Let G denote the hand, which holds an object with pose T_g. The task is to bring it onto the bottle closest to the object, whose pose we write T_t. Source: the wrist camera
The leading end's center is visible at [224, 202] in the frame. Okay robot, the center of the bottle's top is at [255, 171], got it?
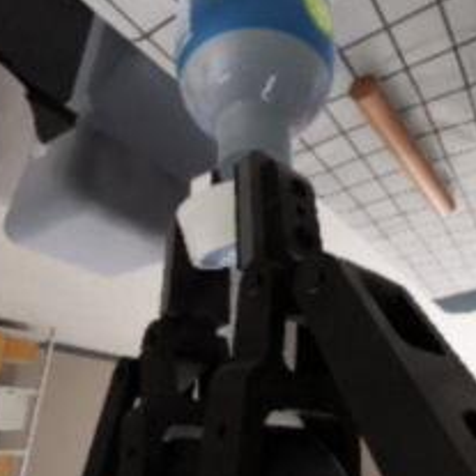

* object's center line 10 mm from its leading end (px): [233, 231]
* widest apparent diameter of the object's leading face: 98 px
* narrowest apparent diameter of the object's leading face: 37 px
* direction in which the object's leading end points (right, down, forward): [-0.30, -0.89, 0.33]
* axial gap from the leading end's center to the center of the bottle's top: 12.3 mm
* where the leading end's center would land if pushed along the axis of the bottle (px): [225, 171]
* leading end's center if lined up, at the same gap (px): [255, 203]

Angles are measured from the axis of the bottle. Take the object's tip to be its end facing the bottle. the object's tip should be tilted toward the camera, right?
no

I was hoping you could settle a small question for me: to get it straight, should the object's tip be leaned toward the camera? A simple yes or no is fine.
No

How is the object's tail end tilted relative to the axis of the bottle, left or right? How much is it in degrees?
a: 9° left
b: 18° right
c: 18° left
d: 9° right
b
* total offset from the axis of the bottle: 10.0 mm
